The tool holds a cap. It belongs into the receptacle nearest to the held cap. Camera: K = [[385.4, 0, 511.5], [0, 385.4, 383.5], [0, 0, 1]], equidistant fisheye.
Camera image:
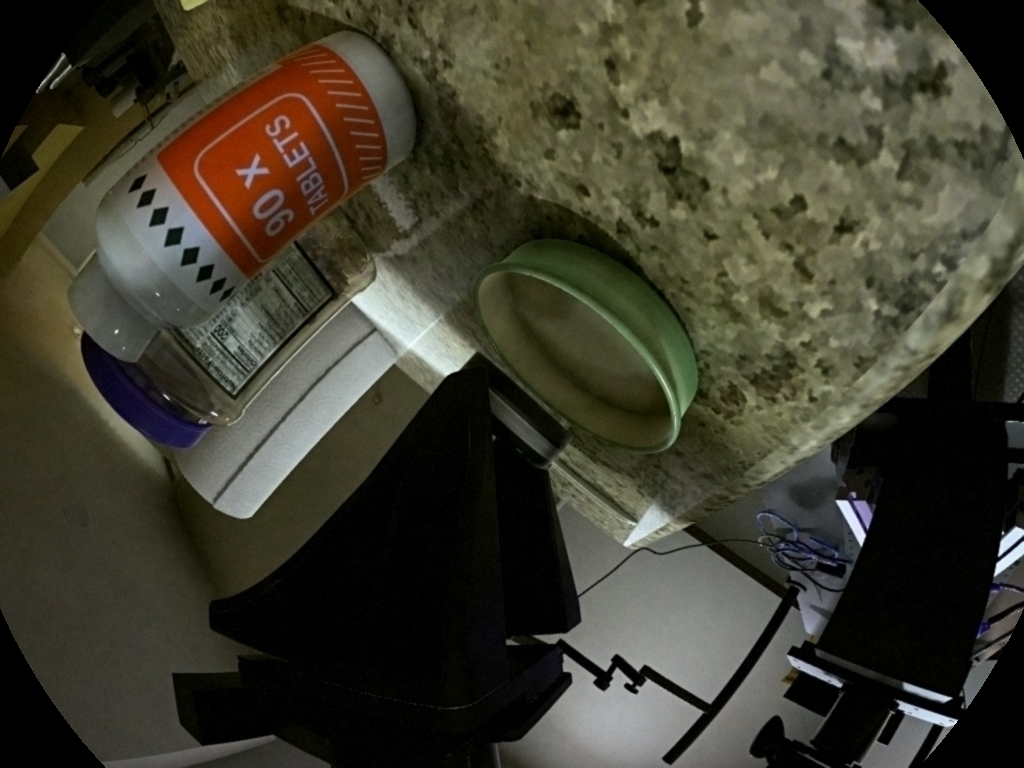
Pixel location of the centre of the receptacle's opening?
(564, 371)
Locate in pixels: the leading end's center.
(525, 393)
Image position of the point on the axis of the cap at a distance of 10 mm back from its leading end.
(504, 417)
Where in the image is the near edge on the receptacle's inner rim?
(609, 323)
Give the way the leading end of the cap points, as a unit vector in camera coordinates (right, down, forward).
[0.67, -0.74, 0.01]
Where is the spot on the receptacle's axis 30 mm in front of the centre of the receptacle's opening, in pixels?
(495, 449)
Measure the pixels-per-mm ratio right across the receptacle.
3.5
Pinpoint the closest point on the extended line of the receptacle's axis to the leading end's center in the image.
(545, 393)
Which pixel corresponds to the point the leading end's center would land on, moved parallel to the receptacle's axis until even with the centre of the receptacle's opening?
(543, 373)
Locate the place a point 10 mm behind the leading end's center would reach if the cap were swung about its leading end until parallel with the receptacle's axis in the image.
(504, 417)
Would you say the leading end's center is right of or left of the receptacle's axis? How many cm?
0.4 cm left
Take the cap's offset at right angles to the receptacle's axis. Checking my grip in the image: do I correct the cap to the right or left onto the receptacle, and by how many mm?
Right, 4 mm
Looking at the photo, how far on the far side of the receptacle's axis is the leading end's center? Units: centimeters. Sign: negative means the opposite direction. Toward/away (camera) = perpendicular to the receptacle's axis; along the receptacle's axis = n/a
1.3
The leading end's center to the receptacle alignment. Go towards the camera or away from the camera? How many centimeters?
1.3 cm towards
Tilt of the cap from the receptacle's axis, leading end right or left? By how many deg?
0.4 degrees right
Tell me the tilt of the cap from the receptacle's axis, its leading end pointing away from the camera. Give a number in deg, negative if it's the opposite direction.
-15.6
